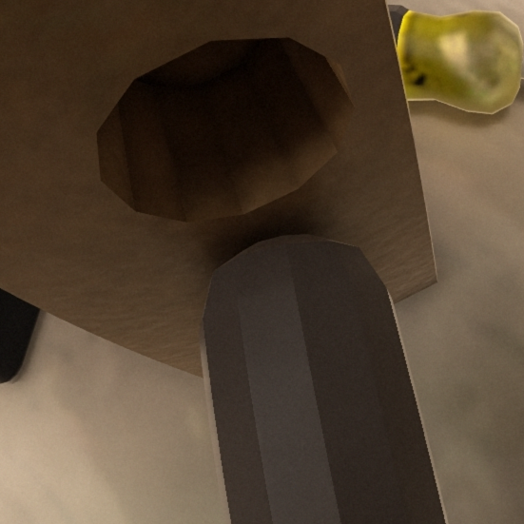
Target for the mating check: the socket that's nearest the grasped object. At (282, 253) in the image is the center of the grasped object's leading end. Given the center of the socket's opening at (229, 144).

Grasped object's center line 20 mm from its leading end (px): (314, 405)
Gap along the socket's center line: 1.2 mm
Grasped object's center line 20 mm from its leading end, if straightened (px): (339, 396)
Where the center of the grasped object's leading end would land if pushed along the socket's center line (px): (279, 245)
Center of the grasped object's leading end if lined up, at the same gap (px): (233, 154)
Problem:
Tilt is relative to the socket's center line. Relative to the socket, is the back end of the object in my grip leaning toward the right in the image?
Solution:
No
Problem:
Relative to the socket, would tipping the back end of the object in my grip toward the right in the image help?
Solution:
Yes
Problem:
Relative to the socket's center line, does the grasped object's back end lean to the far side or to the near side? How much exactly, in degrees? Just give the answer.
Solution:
Far side, 4 degrees
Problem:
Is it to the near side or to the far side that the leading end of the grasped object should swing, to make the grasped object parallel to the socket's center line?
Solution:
Far side
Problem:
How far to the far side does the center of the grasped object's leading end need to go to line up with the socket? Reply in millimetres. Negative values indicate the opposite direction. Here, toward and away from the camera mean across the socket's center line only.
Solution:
-22.9
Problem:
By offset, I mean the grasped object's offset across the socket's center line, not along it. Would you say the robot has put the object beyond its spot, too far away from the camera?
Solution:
Yes
